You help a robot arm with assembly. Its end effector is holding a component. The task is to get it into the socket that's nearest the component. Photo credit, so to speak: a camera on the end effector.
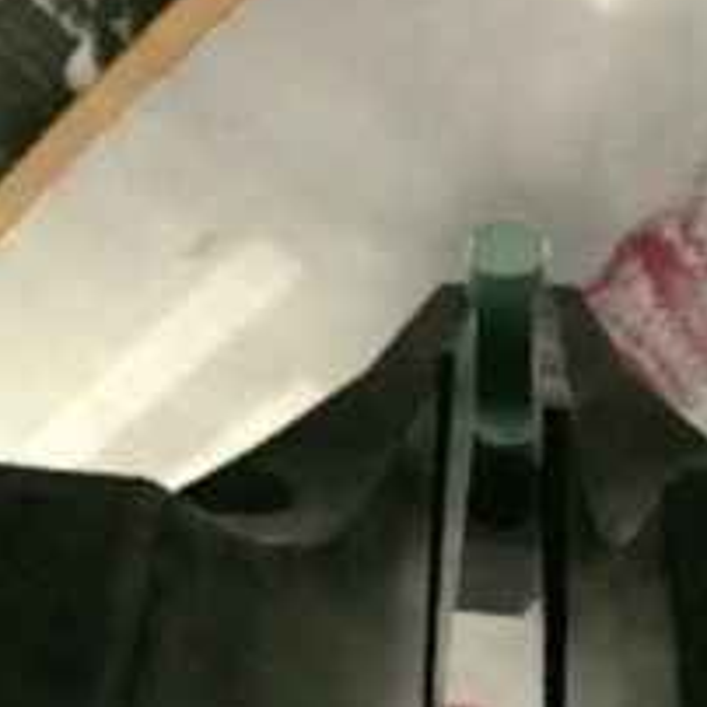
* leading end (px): [507, 416]
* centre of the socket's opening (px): [501, 488]
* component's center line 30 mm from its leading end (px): [507, 244]
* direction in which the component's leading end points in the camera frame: [-0.02, 0.85, 0.52]
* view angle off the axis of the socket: 29.4 degrees
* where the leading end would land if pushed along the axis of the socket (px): [499, 487]
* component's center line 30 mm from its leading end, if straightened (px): [524, 281]
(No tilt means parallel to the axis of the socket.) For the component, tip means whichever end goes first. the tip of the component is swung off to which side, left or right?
right
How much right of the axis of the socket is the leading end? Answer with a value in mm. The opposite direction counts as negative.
0
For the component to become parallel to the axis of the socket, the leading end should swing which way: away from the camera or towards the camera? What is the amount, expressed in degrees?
away, 12.5 degrees
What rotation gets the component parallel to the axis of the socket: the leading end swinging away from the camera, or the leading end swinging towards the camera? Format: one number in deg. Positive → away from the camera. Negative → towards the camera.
12.5
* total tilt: 13.4 degrees
